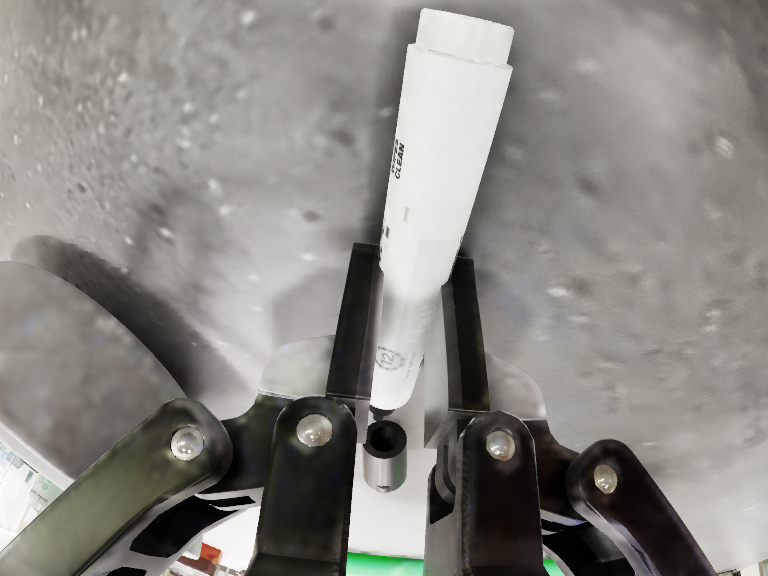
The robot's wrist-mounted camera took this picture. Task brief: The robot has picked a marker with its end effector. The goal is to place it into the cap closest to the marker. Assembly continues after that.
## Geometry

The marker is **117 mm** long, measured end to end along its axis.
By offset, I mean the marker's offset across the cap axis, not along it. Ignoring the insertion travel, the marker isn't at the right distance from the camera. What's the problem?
It's too far from the camera.
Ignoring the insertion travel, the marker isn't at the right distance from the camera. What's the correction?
Bring it closer to the camera.
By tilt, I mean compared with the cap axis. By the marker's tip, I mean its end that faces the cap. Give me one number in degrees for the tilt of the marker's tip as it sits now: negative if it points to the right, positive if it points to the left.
+8°
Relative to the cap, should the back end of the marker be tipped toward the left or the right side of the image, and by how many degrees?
Toward the left side, 8 degrees
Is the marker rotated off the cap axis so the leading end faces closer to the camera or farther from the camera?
farther
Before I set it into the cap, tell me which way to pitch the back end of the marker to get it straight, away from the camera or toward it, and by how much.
Away from the camera by 3°
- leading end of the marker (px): [377, 419]
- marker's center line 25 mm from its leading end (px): [387, 379]
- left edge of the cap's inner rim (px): [369, 439]
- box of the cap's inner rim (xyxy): [369, 426, 399, 452]
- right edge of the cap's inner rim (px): [399, 438]
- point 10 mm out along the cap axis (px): [384, 425]
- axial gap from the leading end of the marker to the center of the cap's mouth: 10.3 mm
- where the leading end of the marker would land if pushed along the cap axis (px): [378, 433]
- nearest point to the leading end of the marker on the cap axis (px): [384, 424]
